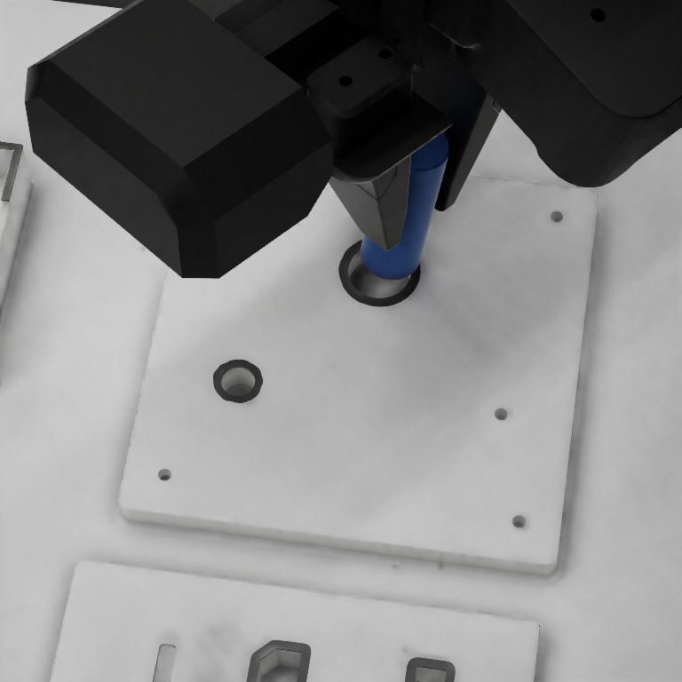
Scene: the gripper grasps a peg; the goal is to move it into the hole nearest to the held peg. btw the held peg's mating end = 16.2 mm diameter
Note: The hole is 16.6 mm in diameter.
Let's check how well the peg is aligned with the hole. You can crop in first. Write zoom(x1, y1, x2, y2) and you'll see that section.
zoom(250, 110, 500, 360)
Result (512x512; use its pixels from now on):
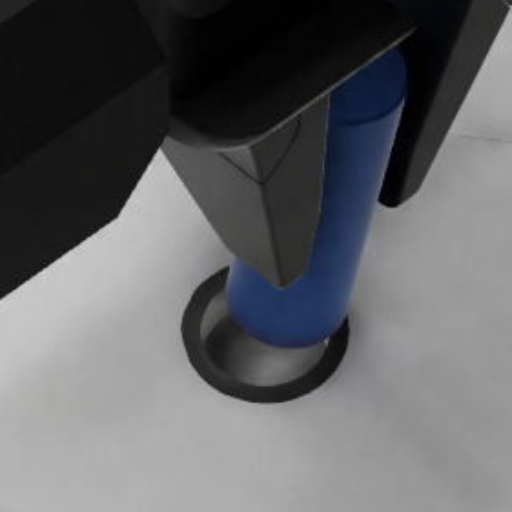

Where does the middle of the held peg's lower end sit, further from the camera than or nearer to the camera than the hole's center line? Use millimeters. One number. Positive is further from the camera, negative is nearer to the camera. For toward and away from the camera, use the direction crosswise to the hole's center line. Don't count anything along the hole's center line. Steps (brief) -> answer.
Bottom at (286, 298), hole at (264, 329)
Gap along the axis ≈ 2.1 mm
Pushed straight in, it lands at (286, 306)
Its miss has a component of 22.8 px further from the camera
Scale that way ≈ 6.68 px/mm
Offset = 22.8 / 6.68 = 3.4 mm
Answer: 3.4

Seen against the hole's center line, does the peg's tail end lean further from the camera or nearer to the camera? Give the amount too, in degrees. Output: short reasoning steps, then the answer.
Bottom at (286, 298)
30 mm back along its center line: (317, 166)
If it were straight, that would be at (288, 176)
The difference has a component of 11.1 px further from the camera
At about 6.87 px/mm, that's 11.1 / 6.87 = 1.6 mm
Its tail end leans asin(1.6 / 30) = 3° that way, so its bottom points nearer to the camera
Answer: 3° further

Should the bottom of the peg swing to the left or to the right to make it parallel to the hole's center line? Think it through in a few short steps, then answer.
Bottom at (286, 298)
30 mm back along its center line: (317, 166)
If it were straight, that would be at (288, 176)
The difference has a component of 28.4 px to the right
At about 8.07 px/mm, that's 28.4 / 8.07 = 3.5 mm
Its tail end leans asin(3.5 / 30) = 7° that way, so its bottom points to the left
Answer: Right

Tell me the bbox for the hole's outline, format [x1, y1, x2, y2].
[200, 274, 329, 385]

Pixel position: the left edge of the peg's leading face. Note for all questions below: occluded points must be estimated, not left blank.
(224, 294)

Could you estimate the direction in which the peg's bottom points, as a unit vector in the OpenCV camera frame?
[-0.11, 0.51, 0.85]
